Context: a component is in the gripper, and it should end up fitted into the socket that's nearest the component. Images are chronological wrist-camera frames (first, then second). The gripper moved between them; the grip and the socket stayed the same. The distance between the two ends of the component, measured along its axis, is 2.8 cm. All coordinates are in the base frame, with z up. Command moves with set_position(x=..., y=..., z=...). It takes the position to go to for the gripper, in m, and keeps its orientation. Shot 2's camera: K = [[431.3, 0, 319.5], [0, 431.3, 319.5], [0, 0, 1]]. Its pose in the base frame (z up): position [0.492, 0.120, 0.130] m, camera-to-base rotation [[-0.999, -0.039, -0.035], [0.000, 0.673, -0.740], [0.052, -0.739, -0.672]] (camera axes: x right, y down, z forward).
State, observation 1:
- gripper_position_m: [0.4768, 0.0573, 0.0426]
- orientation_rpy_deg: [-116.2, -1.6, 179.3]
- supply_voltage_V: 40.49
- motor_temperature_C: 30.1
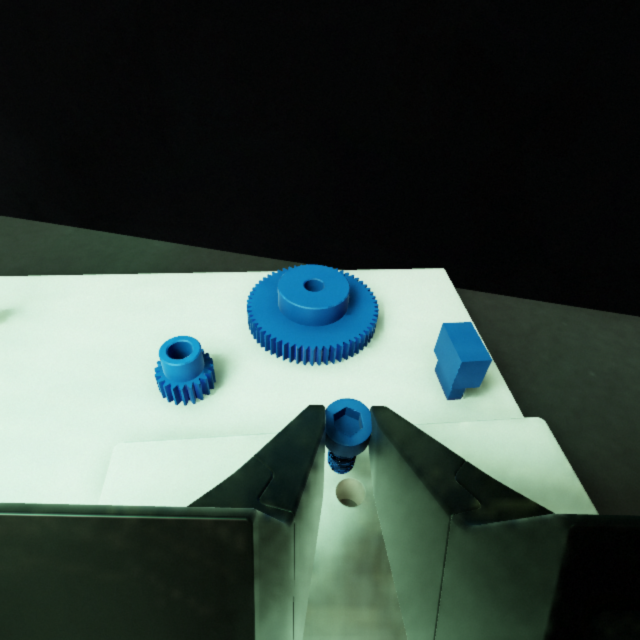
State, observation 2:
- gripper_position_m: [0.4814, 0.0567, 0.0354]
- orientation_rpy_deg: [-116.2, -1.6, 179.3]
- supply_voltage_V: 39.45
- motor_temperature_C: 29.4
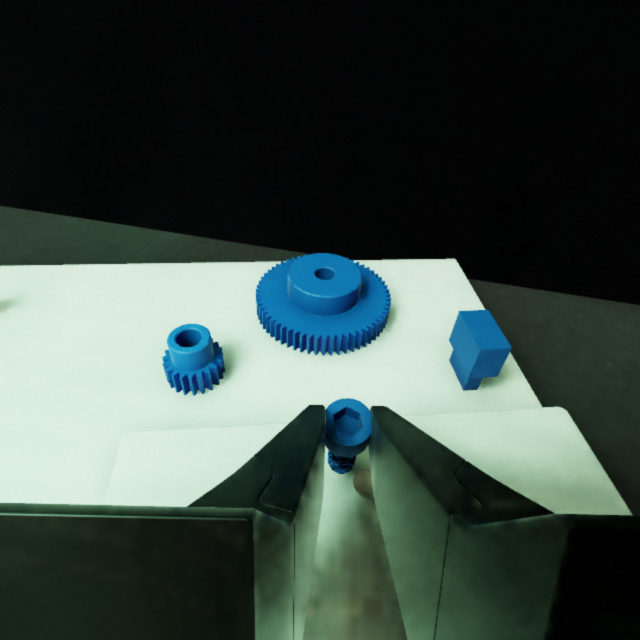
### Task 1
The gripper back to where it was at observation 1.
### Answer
set_position(x=0.4768, y=0.0573, z=0.0426)

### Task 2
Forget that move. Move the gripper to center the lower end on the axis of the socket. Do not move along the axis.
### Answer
set_position(x=0.4730, y=0.0613, z=0.0354)
